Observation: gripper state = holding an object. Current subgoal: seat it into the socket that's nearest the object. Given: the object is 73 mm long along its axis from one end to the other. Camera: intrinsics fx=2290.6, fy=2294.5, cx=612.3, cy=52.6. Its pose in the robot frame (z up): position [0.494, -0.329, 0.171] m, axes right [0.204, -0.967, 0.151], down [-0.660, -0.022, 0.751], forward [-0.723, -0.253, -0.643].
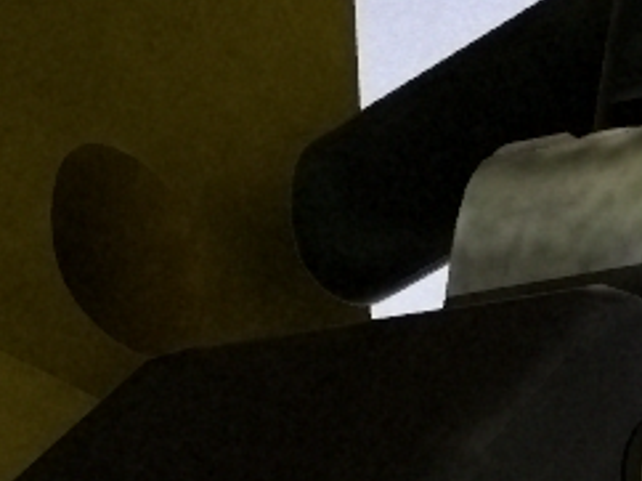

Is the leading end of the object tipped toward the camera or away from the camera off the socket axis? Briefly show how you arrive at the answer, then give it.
If it were straight, the object would be seen about 58° from end-on
It's seen about 56° from end-on
Its back end leans 58 - 56 = 2° toward the camera, so its leading end points away from the camera
=> Away
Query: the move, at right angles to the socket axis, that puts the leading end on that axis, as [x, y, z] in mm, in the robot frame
[8.6, 10.8, 5.1]
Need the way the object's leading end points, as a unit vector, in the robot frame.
[-0.78, 0.62, -0.05]
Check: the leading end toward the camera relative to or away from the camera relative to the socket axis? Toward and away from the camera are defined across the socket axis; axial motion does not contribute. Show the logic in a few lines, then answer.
Leading end at [327, 232], socket at [130, 248]
Gap along the axis ≈ 4.7 mm
Pushed straight in, it lands at [279, 263]
Its miss has a component of 114.8 px away from the camera
Scale that way ≈ 8.71 px/mm
Offset = 114.8 / 8.71 = 13.2 mm
=> Away
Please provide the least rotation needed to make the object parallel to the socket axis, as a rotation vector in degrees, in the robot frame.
[2, 2, 0]
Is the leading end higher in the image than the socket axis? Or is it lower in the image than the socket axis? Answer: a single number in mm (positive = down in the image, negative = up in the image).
+6.5
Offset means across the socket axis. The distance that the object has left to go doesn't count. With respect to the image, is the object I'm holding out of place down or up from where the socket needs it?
down
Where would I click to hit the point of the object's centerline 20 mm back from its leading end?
[545, 99]
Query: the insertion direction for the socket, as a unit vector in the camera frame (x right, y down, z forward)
[-0.76, 0.50, 0.41]
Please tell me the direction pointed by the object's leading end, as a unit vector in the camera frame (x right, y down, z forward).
[-0.77, 0.47, 0.44]
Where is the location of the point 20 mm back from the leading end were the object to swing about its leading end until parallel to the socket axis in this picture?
[544, 88]
